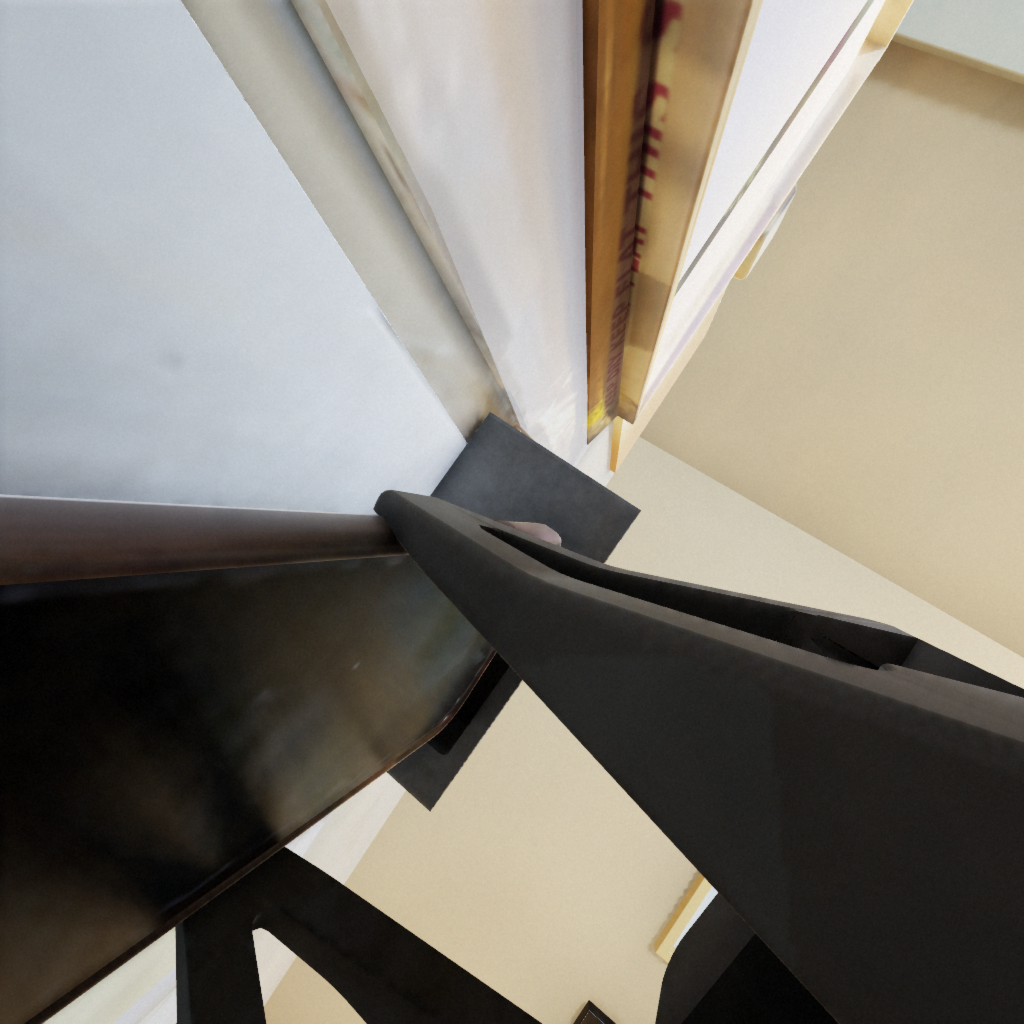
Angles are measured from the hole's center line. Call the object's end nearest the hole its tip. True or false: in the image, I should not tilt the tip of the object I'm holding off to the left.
False
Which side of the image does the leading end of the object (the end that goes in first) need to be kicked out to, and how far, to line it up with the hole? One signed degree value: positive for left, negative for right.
13°
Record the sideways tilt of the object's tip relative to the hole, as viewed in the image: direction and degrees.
Right, 13°
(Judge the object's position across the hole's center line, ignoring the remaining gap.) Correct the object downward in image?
Yes
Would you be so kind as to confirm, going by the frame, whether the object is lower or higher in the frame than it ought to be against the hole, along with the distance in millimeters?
Higher, 7.4 mm
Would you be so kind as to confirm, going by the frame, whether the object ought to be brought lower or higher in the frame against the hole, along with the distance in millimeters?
Lower, 7.4 mm
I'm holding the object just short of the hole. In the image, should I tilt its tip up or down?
Down
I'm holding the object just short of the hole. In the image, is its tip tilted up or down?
Up
